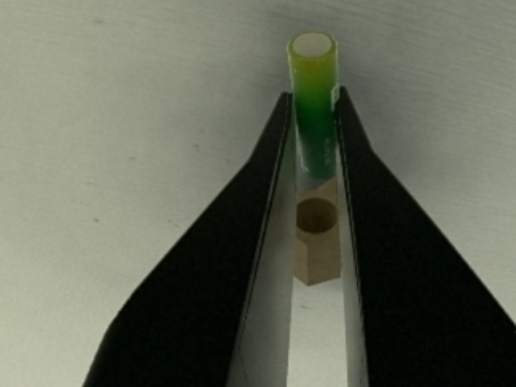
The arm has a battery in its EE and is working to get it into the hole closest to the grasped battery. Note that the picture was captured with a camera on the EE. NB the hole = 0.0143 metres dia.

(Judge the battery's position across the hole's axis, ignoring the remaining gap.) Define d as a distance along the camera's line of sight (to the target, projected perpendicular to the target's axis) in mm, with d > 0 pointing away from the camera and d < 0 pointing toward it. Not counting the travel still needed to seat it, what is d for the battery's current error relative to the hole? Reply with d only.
-1.5

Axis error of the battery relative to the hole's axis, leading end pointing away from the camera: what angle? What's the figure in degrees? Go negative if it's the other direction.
+9

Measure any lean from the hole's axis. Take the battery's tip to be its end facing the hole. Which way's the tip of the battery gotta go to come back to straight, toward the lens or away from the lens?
Toward

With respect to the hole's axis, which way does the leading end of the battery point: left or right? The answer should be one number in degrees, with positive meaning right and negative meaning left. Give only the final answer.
+3

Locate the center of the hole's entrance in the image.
(315, 215)

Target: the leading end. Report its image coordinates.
(320, 167)

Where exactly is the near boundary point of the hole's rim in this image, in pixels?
(315, 233)

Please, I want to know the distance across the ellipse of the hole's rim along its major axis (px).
46 px

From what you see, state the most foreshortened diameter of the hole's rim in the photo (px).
36 px

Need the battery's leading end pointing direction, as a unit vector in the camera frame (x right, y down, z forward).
[0.12, 0.59, 0.80]

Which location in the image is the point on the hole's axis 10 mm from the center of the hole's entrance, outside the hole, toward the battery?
(315, 194)

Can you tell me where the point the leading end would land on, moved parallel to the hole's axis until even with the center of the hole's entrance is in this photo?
(320, 219)
